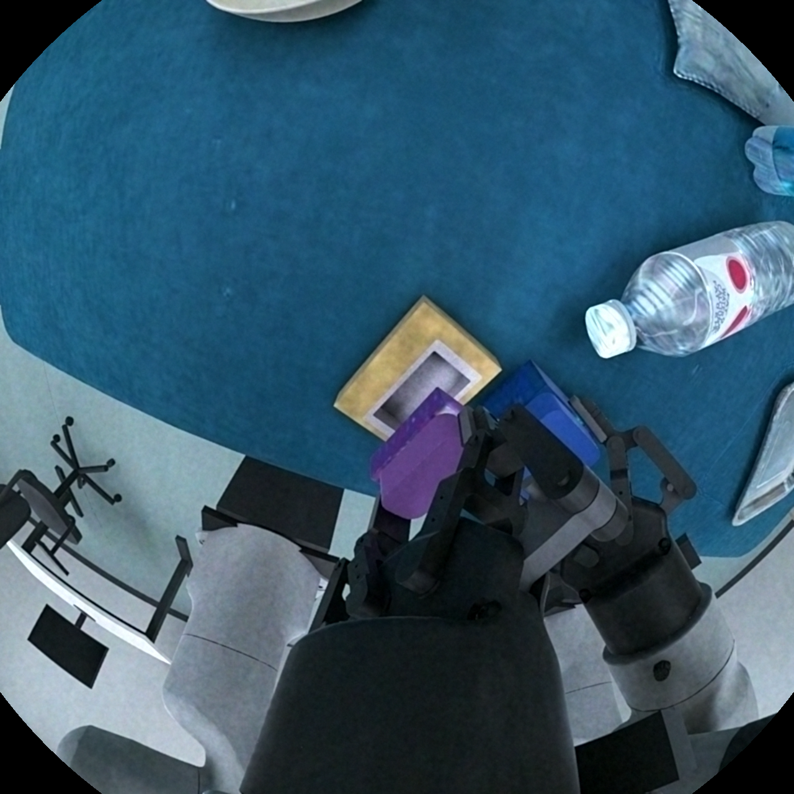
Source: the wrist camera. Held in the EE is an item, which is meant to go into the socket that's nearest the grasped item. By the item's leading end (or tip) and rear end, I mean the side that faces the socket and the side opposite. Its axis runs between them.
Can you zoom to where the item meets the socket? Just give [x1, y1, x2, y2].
[320, 290, 550, 520]
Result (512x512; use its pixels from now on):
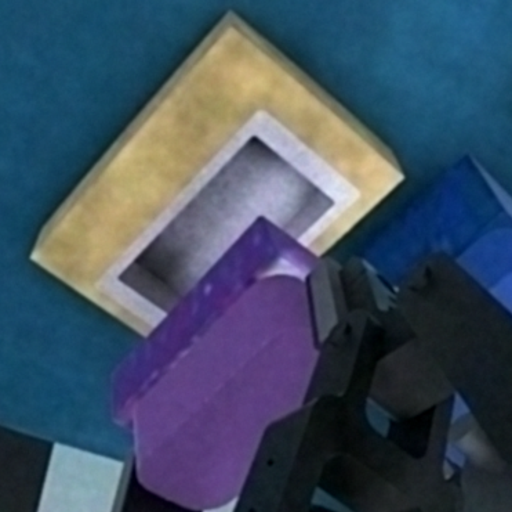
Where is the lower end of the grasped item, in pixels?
x=226, y=328
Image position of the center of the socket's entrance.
x=223, y=241
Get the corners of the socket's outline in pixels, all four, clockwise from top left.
x=253, y=133, x=336, y=202, x=196, y=334, x=115, y=278
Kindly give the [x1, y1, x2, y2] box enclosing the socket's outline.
[115, 133, 336, 334]
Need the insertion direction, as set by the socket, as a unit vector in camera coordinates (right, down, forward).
[0.06, -0.51, 0.86]
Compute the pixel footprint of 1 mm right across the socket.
3.4
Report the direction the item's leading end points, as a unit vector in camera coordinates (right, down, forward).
[-0.08, -0.48, 0.87]
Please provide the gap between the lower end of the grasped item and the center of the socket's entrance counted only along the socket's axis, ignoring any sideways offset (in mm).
31 mm
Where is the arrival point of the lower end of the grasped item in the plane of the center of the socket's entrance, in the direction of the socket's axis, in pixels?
x=226, y=265
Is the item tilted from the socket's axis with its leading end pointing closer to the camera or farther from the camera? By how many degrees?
Farther, 1°
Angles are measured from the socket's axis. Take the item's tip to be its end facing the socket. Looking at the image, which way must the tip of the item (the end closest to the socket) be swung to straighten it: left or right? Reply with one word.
right
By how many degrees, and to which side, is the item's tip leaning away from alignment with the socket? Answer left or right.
8 degrees, left
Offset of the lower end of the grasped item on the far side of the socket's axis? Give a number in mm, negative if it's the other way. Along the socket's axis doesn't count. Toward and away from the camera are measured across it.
8
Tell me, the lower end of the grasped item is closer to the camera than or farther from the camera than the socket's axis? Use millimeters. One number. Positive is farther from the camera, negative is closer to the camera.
8
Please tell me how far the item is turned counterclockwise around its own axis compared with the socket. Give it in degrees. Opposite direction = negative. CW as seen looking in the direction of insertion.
0
